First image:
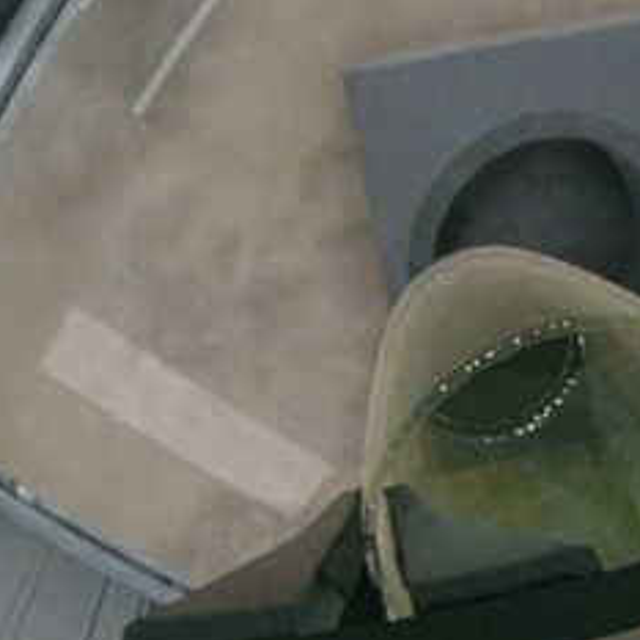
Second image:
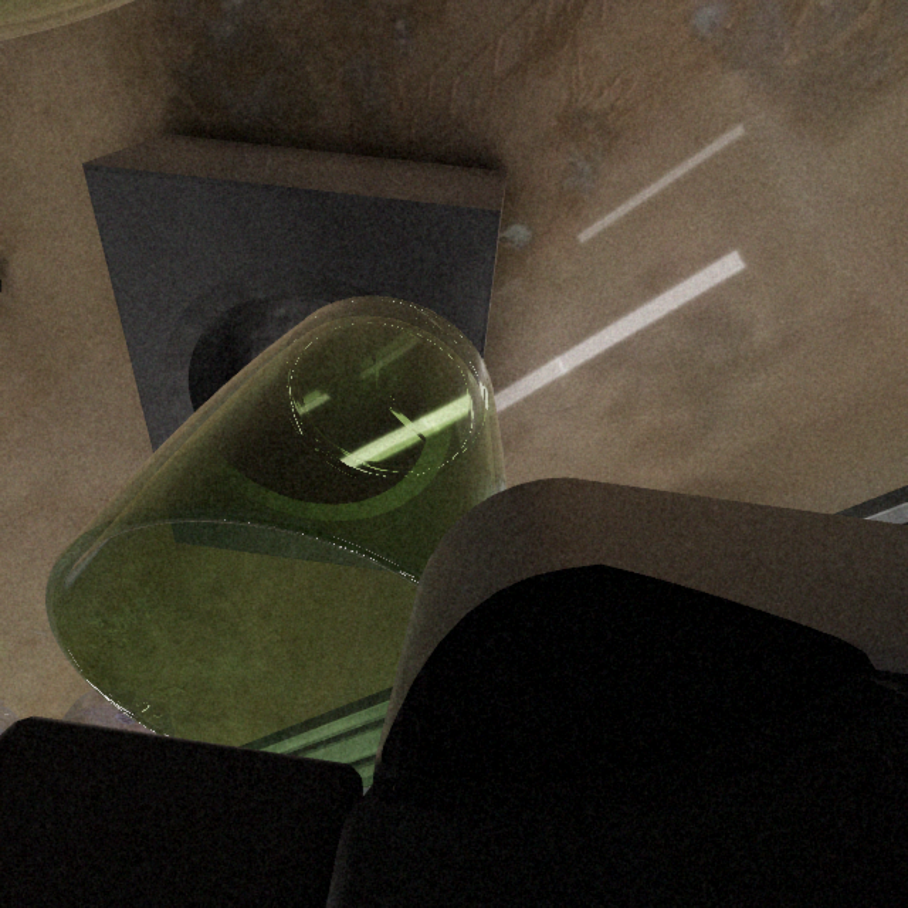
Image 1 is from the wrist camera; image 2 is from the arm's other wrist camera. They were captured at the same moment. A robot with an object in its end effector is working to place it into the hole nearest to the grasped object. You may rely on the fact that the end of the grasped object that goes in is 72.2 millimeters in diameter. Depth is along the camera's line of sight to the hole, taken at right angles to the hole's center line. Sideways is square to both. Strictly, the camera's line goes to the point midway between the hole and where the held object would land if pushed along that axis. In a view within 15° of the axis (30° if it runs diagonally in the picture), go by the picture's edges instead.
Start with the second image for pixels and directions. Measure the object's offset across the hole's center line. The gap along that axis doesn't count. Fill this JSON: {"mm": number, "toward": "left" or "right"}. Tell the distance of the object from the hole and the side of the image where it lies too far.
{"mm": 19.2, "toward": "right"}

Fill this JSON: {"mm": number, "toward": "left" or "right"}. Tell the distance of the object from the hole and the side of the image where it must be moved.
{"mm": 19.2, "toward": "left"}

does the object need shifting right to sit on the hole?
no

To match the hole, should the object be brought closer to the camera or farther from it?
Farther

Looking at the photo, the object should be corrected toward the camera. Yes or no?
No

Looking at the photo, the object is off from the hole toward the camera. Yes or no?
Yes

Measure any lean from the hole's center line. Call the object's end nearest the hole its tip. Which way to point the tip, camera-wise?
Away from the camera.
